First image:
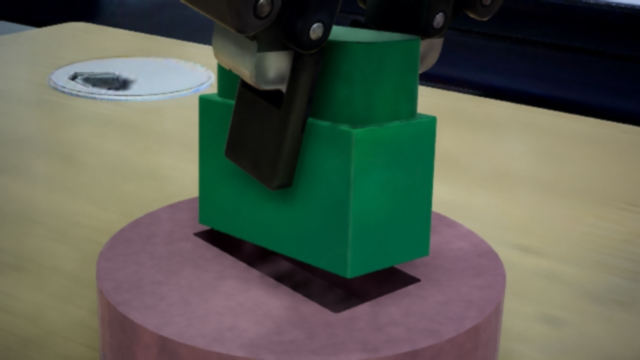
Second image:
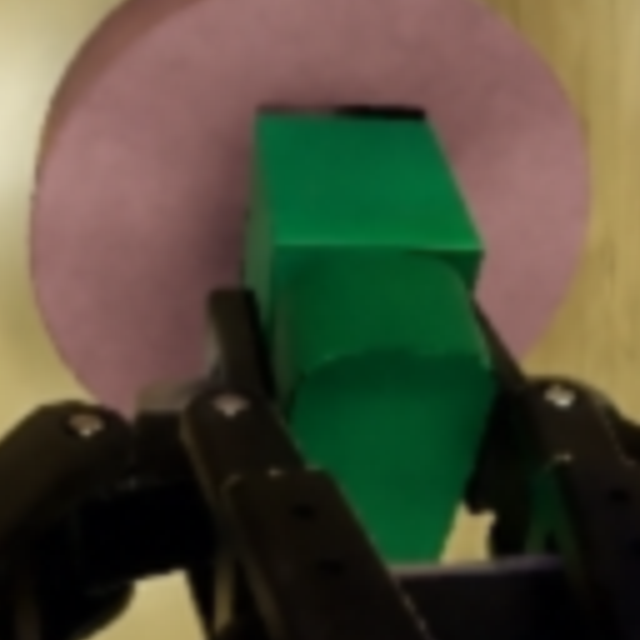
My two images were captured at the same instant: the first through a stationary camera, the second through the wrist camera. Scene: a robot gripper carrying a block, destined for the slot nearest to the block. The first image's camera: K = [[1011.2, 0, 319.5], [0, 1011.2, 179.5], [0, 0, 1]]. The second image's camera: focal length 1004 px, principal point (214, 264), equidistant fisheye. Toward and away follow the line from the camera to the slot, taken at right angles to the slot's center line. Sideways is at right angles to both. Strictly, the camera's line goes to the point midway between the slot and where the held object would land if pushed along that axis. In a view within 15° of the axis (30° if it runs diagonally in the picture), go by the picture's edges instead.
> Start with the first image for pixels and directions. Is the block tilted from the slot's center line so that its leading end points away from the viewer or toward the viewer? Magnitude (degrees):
toward, 6.4°
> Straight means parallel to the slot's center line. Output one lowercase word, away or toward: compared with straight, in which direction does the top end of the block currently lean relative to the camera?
away
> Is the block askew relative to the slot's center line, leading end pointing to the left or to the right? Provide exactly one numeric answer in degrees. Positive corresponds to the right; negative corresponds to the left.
0.3
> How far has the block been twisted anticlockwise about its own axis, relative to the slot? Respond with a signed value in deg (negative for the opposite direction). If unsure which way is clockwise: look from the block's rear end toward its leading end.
1.7
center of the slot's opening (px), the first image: (302, 256)
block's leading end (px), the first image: (309, 238)
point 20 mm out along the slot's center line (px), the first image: (304, 190)
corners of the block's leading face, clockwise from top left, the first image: (197, 223), (277, 206), (430, 255), (348, 279)
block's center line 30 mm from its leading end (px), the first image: (311, 133)
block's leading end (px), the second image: (326, 263)
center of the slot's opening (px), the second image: (323, 255)
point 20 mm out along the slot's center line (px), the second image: (345, 313)
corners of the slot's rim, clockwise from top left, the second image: (257, 102), (427, 107), (376, 380), (230, 384)
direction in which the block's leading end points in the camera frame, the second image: [-0.03, -0.60, 0.80]
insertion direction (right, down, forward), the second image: [-0.11, -0.53, 0.84]
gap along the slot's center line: 0.006 m
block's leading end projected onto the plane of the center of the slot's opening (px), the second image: (320, 247)
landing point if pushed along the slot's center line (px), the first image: (308, 257)
